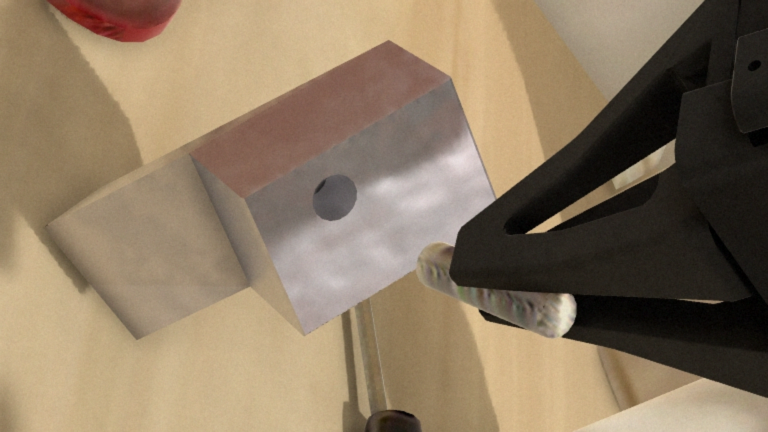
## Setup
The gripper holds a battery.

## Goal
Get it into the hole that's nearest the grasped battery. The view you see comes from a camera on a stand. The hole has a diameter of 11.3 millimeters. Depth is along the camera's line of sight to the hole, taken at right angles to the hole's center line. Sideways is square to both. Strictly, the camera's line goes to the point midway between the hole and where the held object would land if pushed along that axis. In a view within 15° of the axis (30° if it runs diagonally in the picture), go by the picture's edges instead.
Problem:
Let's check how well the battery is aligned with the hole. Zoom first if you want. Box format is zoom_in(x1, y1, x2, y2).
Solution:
zoom_in(300, 140, 580, 420)
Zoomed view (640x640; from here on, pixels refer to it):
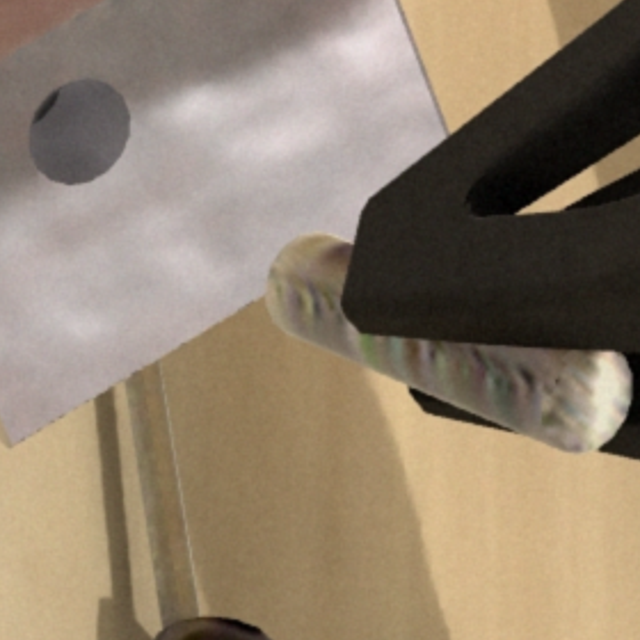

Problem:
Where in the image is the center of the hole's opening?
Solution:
(79, 132)

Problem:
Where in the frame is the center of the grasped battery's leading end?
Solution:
(300, 280)

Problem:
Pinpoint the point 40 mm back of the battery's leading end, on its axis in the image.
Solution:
(562, 387)

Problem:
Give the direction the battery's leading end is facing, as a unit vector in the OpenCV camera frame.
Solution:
[-0.56, -0.22, 0.80]

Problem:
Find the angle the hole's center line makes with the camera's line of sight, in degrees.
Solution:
32 degrees

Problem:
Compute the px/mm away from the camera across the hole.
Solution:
8.3

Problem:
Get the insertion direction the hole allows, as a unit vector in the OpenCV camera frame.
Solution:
[-0.44, -0.33, 0.84]

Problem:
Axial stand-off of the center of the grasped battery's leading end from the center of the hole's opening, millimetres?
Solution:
41.6 mm

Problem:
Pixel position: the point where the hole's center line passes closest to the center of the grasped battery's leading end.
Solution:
(264, 274)

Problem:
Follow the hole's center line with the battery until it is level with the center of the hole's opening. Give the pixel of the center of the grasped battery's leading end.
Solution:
(113, 137)

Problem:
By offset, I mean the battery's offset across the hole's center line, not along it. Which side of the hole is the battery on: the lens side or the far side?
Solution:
the far side

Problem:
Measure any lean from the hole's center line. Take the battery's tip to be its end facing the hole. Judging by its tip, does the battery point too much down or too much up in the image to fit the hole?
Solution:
down

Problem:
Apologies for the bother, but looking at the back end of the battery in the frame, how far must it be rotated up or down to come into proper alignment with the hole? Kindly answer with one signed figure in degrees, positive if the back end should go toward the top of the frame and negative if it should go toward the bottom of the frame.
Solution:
-9°

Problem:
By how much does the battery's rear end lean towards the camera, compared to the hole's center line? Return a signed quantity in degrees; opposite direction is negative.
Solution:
-3
